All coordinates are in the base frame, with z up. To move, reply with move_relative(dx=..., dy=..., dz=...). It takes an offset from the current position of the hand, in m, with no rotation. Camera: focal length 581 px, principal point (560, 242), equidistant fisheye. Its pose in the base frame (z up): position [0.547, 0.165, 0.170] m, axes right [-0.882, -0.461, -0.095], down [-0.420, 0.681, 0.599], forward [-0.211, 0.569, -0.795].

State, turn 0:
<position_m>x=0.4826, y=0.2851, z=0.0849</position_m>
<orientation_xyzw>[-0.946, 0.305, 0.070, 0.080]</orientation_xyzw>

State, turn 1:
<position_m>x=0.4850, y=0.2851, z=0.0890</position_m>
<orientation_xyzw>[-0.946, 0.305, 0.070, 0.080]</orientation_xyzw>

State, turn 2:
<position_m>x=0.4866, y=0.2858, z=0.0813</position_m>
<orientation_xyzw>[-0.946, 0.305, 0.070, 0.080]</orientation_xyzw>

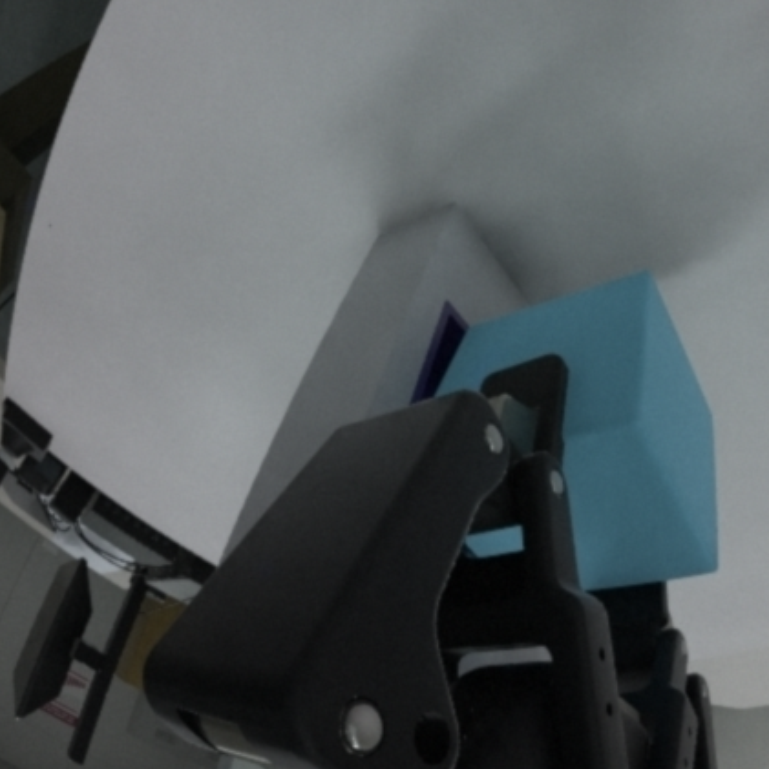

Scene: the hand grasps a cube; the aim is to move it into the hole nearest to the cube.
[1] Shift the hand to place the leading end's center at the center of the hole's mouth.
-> move_relative(dx=0.0014, dy=0.0047, dz=-0.0065)

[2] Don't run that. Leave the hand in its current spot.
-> move_relative(dx=0.0000, dy=0.0000, dz=0.0000)
